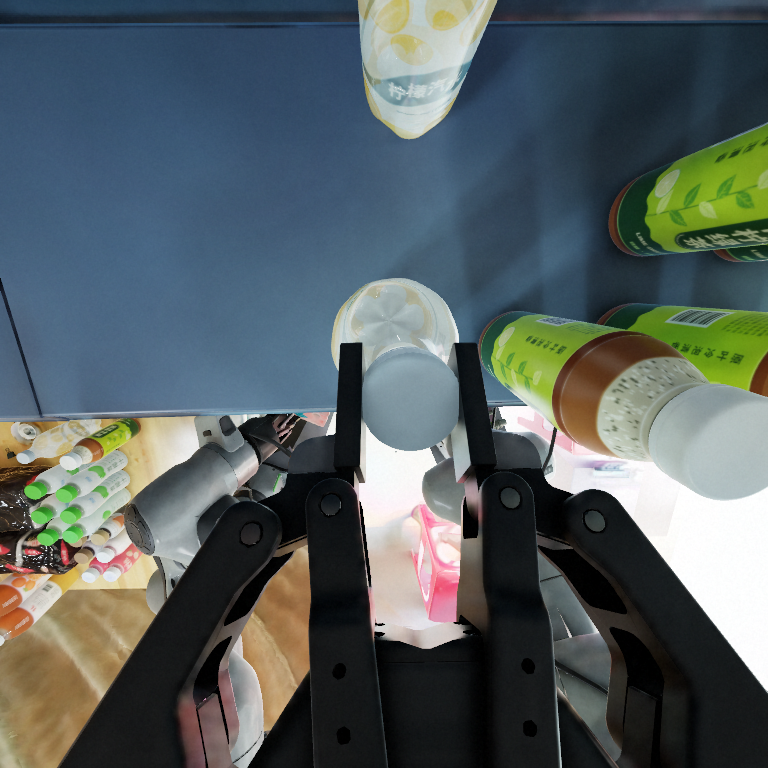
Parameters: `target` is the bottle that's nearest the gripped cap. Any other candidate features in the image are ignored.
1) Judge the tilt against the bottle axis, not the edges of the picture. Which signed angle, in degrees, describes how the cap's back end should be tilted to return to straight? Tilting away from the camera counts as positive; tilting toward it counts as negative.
+5°

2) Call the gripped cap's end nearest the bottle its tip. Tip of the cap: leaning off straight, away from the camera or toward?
Away

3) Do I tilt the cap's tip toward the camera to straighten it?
Yes.

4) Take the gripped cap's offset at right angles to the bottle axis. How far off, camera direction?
2.9 mm too far from the camera.

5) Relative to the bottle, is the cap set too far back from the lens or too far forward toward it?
Too far back from the lens, 2.9 mm.

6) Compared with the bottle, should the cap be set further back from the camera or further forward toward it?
Further forward
